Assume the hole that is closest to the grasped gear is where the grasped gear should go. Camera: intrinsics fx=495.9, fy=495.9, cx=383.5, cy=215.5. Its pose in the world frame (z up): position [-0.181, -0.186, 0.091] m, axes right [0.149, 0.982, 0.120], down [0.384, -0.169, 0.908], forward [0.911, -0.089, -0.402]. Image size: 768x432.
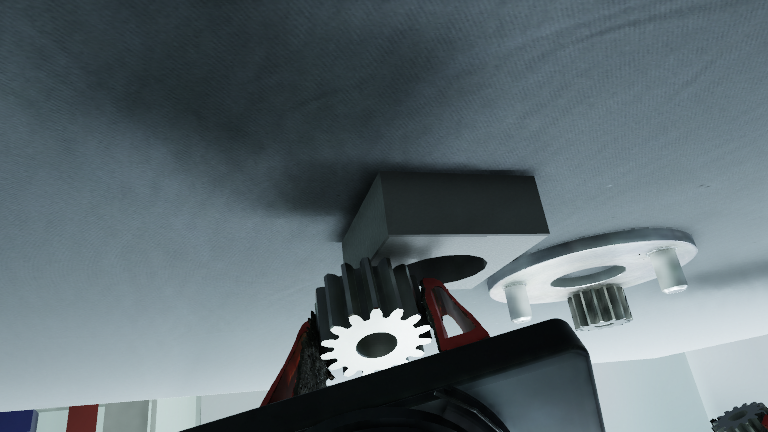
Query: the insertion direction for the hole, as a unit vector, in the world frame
[0.00, 0.00, -1.00]

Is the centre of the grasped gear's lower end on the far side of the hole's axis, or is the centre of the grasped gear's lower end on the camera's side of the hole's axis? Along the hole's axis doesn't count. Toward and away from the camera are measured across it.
Camera's side

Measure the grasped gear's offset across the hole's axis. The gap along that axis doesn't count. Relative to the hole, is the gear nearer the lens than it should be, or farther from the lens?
Nearer

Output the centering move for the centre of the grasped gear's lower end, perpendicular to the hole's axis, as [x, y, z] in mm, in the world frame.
[23.7, 30.5, 0.0]

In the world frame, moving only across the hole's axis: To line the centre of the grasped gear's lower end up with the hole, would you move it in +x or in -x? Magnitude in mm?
+x, 23.7 mm

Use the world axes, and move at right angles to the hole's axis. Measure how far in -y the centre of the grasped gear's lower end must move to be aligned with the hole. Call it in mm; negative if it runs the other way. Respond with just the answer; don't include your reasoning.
-30.5

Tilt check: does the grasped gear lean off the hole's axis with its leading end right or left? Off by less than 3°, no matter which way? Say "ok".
Left

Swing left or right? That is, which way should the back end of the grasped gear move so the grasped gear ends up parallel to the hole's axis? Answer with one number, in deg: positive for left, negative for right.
5.9

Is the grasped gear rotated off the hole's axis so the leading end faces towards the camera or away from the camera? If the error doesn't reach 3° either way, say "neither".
Away

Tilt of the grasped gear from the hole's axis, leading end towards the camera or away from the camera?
Away

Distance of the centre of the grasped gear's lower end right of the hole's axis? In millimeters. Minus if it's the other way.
-32.1

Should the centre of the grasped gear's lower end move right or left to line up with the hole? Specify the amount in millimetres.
Right, 32.1 mm

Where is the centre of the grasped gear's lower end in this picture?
x=366, y=293

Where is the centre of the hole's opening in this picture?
x=439, y=271

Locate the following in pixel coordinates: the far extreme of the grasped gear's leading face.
x=375, y=324

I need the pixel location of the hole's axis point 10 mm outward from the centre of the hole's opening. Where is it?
x=442, y=293

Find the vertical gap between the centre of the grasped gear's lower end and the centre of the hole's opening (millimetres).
11.3 mm

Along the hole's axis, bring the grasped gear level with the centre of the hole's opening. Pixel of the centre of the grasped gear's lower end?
x=363, y=267
